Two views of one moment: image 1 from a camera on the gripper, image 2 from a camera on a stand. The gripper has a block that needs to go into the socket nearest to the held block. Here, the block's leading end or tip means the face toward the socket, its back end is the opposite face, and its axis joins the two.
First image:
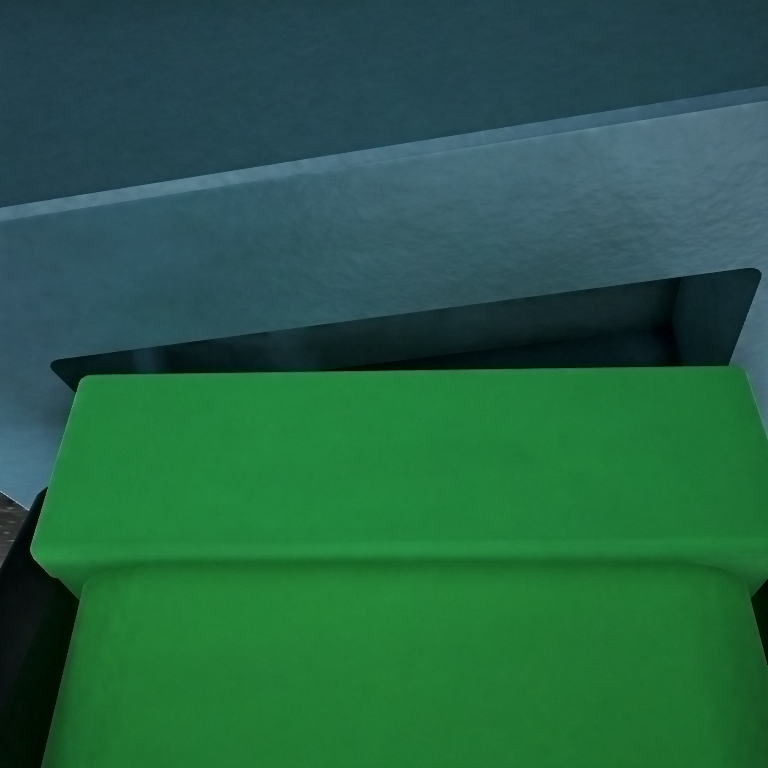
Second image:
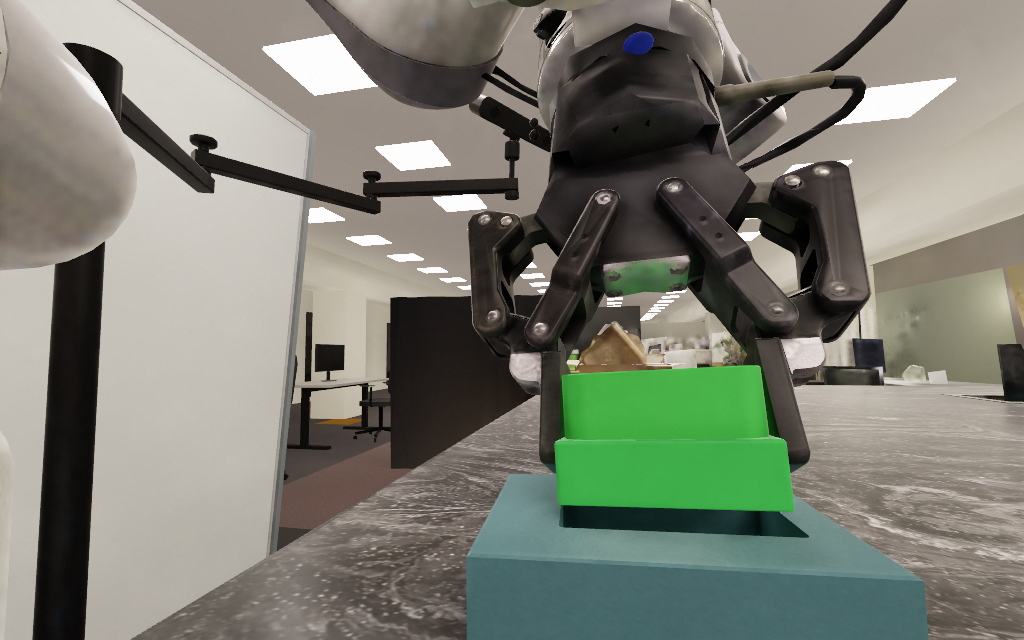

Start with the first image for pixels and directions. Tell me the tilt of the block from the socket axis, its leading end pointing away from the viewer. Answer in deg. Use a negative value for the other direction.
5
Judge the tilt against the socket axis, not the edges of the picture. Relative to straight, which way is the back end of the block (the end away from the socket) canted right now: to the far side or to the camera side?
Camera side
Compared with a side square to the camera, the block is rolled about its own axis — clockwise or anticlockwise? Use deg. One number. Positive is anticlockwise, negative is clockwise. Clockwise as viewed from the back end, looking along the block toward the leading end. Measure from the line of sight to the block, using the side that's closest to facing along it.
1
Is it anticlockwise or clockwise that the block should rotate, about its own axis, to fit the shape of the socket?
Anticlockwise
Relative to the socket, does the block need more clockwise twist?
No.
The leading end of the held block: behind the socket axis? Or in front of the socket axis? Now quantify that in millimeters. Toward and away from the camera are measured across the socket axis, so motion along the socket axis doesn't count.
2.0 mm behind
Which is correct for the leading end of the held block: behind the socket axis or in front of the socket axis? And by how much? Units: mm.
2.0 mm behind
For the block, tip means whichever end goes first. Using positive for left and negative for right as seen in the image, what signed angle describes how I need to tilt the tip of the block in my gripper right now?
3°
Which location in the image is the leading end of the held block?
(409, 453)
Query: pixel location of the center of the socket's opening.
(411, 405)
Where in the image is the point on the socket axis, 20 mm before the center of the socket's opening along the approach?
(423, 585)
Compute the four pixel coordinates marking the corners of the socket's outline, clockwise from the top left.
(43, 361), (765, 265), (699, 440), (181, 496)
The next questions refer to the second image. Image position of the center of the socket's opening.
(667, 509)
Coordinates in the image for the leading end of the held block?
(665, 495)
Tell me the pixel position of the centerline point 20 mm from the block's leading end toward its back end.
(659, 430)
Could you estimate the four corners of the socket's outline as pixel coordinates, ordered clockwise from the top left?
(562, 489), (758, 495), (811, 538), (558, 527)
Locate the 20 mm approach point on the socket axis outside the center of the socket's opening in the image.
(665, 445)
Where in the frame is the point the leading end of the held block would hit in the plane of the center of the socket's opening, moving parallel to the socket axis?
(666, 512)
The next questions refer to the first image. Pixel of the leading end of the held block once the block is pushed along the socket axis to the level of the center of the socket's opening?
(407, 414)
